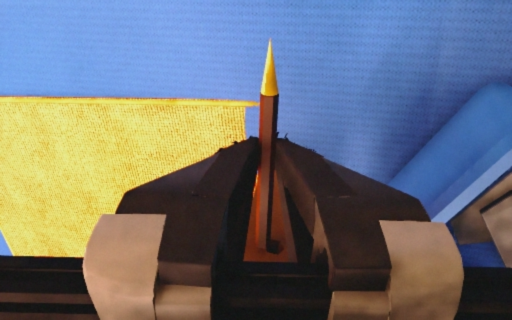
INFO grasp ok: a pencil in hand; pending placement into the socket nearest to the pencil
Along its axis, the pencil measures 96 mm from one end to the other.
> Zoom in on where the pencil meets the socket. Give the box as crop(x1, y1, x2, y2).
crop(190, 190, 290, 290)
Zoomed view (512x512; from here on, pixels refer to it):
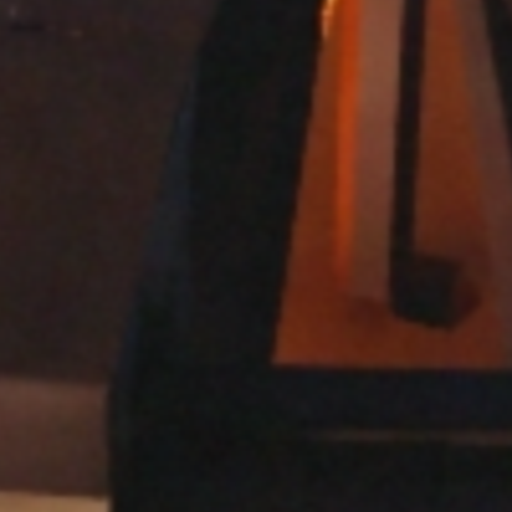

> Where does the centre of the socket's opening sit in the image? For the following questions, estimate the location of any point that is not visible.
(429, 289)

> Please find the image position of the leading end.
(372, 277)

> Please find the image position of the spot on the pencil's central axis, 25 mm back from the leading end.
(383, 62)

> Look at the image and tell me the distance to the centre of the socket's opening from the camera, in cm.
19.6 cm

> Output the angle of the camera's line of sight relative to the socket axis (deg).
46.1°

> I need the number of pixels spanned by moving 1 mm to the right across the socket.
10.8

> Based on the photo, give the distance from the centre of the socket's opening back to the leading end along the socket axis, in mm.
2.1 mm

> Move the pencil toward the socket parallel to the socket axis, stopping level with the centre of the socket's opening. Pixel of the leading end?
(368, 294)

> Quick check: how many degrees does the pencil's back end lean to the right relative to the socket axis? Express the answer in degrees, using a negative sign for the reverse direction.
-8.6

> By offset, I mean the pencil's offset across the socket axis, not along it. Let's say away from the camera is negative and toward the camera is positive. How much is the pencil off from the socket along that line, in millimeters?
+2.8 mm

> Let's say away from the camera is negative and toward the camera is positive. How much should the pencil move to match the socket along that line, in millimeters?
-2.8 mm
